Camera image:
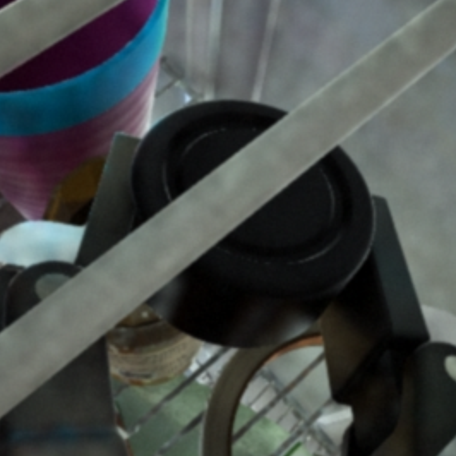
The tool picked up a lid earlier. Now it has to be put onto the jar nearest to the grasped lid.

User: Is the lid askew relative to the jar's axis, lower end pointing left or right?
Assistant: Left

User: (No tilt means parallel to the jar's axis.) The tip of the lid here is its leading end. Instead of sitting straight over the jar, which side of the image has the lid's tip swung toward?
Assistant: Left

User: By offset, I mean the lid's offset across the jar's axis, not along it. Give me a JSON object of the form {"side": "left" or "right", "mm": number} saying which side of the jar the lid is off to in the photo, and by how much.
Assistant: {"side": "right", "mm": 21.7}

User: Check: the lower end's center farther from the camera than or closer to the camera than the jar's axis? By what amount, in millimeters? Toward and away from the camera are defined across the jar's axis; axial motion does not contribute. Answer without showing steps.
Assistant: Closer, 9.1 mm

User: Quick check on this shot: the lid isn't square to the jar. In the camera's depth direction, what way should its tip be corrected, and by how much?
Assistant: Away from the camera, 13°
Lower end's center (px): (230,246)
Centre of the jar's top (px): (126,223)
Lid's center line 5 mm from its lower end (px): (236,231)
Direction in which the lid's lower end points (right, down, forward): [-0.21, 0.59, 0.78]
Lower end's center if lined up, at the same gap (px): (122,203)
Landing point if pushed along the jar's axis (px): (225,263)
